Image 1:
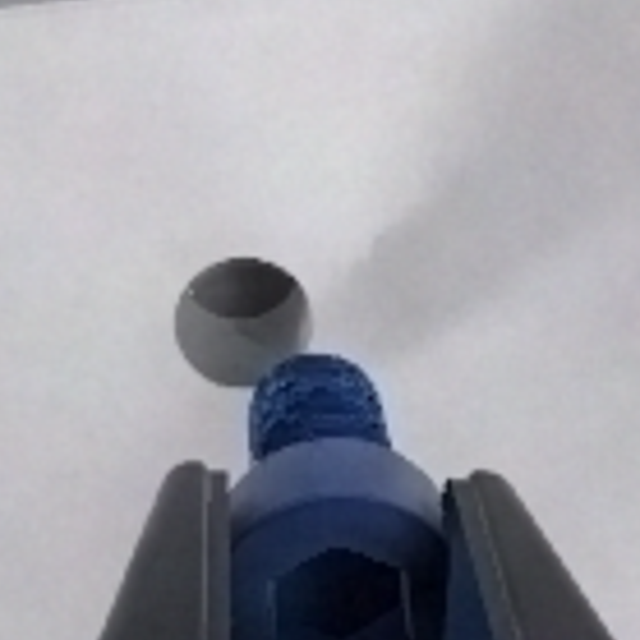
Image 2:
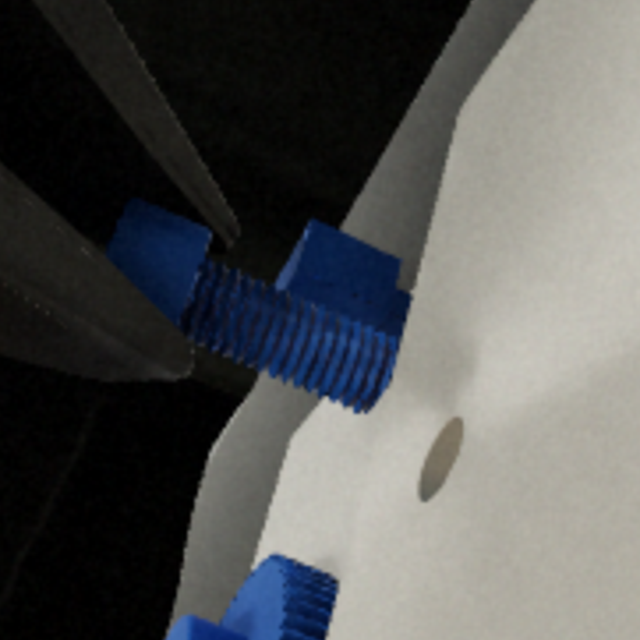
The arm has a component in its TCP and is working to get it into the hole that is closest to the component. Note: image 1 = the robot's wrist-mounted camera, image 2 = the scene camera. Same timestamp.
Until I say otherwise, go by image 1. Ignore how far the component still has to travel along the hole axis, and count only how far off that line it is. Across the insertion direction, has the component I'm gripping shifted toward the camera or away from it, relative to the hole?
It has shifted away from the camera.
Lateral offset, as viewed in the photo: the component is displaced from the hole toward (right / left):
Right
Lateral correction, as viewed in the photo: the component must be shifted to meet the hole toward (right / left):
Left
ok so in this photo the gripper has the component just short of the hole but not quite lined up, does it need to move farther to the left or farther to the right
farther to the left
